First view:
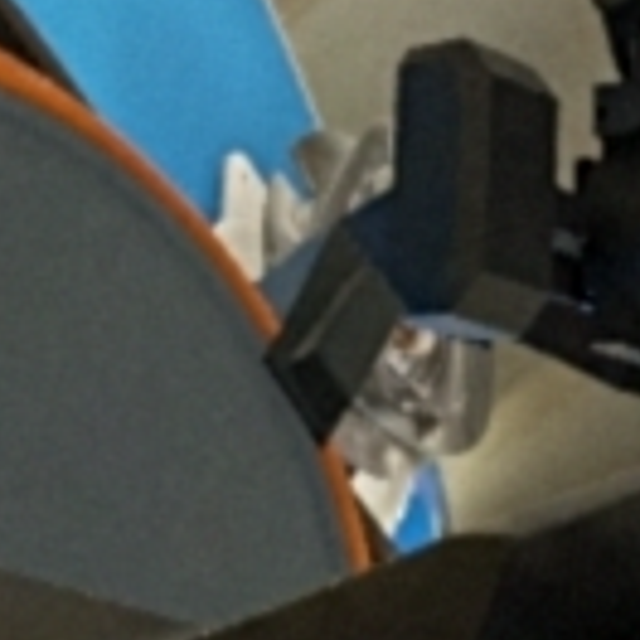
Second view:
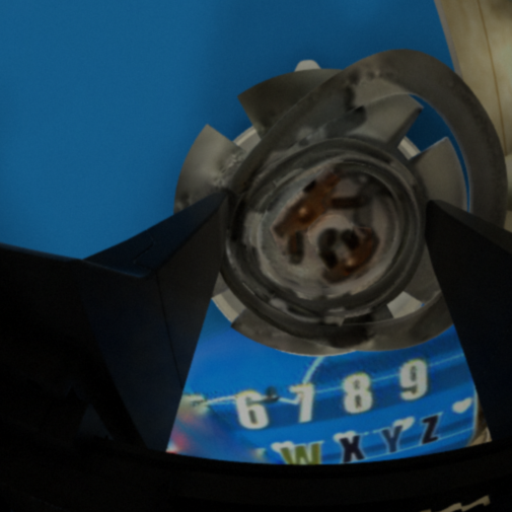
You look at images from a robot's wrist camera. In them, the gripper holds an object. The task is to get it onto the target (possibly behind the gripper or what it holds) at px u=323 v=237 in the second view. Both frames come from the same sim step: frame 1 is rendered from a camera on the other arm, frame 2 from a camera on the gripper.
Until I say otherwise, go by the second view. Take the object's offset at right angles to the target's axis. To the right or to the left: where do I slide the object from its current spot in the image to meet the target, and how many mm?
To the right, 2 mm

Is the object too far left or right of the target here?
left
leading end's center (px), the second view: (325, 223)
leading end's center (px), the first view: (363, 303)

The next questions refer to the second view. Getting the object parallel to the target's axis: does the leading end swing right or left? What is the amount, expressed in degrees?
0°
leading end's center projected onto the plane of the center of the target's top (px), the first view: (299, 349)
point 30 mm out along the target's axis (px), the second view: (331, 251)
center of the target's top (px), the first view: (309, 378)
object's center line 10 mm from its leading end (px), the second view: (328, 231)
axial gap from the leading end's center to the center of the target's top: 28 mm

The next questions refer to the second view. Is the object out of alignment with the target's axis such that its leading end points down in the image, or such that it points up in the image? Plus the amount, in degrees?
7° up

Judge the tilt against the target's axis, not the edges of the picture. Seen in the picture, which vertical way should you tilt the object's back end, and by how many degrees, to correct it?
Up, 7°

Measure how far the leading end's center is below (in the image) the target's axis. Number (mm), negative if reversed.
-9
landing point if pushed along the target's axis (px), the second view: (318, 215)
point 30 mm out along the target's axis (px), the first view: (380, 329)
